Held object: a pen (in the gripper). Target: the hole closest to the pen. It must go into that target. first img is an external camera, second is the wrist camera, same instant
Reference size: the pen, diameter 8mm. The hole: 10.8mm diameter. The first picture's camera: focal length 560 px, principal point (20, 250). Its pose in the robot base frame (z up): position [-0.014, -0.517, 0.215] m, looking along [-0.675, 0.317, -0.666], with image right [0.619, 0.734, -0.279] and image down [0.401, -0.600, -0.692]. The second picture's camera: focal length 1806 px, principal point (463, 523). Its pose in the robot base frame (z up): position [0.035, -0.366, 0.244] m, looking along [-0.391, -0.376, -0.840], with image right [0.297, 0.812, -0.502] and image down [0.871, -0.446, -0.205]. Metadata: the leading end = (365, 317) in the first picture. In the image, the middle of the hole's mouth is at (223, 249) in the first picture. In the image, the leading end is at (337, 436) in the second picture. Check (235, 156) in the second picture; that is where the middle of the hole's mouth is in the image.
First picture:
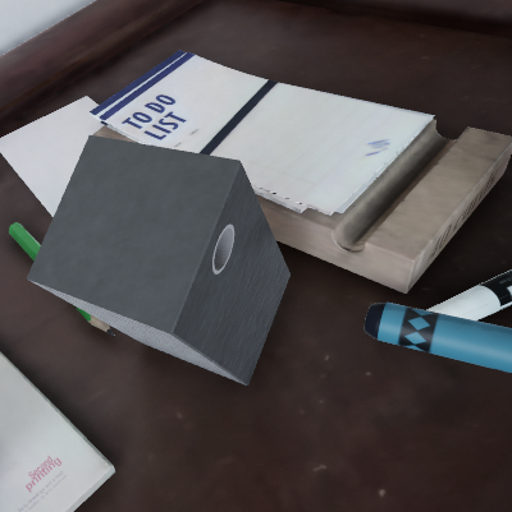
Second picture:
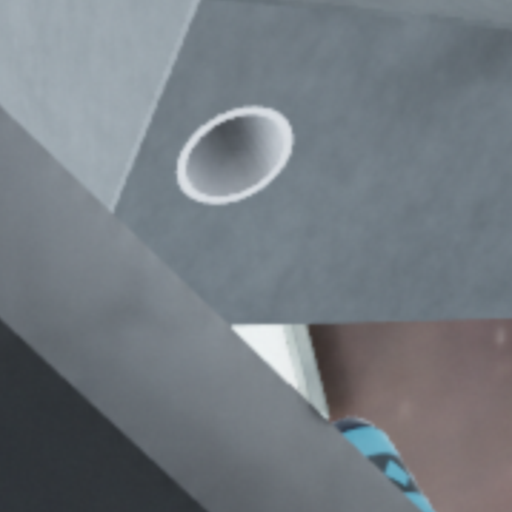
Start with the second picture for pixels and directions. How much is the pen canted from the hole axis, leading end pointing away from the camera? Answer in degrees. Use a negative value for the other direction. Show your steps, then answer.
If it were straight, the pen would be seen about 58° from end-on
It's seen about 54° from end-on
Its rear end leans 58 - 54 = 4° nearer to the camera, so its leading end points further from the camera
Answer: 4
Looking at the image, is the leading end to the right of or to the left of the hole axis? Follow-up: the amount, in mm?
Left, 5.6 mm
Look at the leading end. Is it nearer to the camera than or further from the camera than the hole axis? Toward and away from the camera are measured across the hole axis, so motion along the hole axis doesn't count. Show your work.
The second picture: leading end at (337, 436), hole at (235, 156)
The first picture: leading end at (365, 317), hole at (223, 249)
Let g be the gap along the axis, d the offset away from the second picture's camera, and s the offset to the right in the second picture
s ≈ -5.6 mm
In the second picture it looks 27.0 mm out along the axis: 0.75 g + 0.66 d + 0.01 s = 27.0
In the first picture it looks 5.9 mm across the axis (down is positive): 0.87 d - 0.49 s = 5.9
Solving: g = 32.9 mm, d = 3.6 mm
Answer: Further
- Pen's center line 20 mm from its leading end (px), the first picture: (489, 346)
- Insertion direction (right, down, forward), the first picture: [-0.76, -0.26, 0.59]
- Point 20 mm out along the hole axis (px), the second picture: (319, 293)
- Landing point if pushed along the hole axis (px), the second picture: (200, 204)
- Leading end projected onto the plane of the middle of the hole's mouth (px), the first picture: (212, 272)
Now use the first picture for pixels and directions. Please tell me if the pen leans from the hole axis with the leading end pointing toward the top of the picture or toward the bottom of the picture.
Down
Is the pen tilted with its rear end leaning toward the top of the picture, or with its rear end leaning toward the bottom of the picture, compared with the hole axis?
Up
